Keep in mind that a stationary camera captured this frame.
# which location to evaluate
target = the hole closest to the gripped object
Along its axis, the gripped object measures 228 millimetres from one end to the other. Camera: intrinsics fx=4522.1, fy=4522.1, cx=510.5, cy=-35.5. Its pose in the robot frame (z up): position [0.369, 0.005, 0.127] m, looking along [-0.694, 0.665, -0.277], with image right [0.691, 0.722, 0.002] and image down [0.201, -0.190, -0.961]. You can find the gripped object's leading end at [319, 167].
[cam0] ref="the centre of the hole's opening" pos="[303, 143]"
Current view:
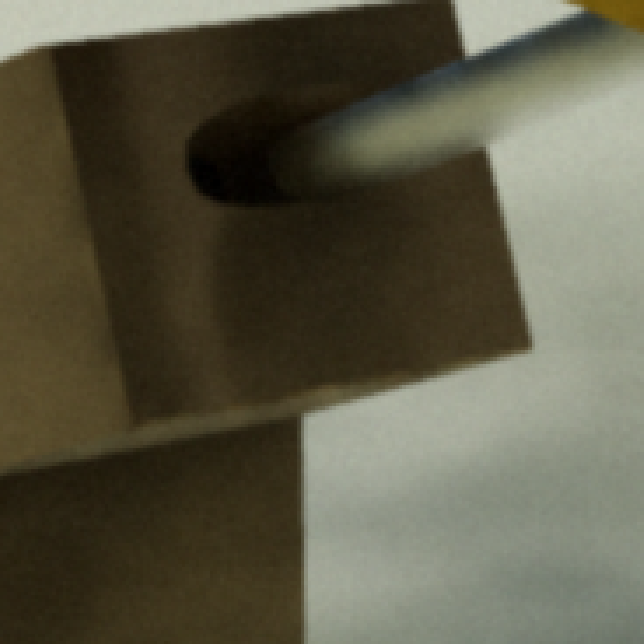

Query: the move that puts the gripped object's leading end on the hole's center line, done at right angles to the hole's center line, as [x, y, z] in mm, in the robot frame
[-0.8, 0.2, 1.6]
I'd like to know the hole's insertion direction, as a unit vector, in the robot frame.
[-0.90, 0.00, -0.44]
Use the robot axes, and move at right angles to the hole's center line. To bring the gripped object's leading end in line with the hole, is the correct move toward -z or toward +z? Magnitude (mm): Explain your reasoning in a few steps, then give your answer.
Move toward the bottom of the picture ≈ -1.8 mm, along [0.44, 0.04, -0.90]
Move away from the viewer ≈ 0.2 mm, along [-0.02, 1.00, 0.04]
z: -1.8 × -0.9 + 0.2 × 0.04 = 1.6 mm
Answer: 1.6 mm +z
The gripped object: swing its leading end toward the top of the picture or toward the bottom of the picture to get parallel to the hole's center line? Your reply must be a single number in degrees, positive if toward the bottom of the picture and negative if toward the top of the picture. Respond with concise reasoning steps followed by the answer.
Leading end at [319, 167]
20 mm back along its center line: [502, 90]
If it were straight, that would be at [506, 102]
The difference has a component of 11.8 px toward the top of the picture
At about 15.83 px/mm, that's 11.8 / 15.83 = 0.7 mm
Its tail end leans asin(0.7 / 20) = 2° that way, so its leading end points toward the bottom of the picture
Answer: -2
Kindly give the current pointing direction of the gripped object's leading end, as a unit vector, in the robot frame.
[-0.88, 0.00, -0.47]
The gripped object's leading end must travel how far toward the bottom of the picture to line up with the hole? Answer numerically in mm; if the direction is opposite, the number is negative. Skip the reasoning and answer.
-1.8
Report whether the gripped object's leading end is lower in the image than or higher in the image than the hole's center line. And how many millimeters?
1.8 mm lower
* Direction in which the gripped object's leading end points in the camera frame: [-0.61, 0.27, 0.74]
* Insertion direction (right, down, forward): [-0.62, 0.24, 0.74]
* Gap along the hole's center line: 1.0 mm
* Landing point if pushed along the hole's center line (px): [310, 170]
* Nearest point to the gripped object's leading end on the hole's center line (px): [312, 140]
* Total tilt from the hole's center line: 2°
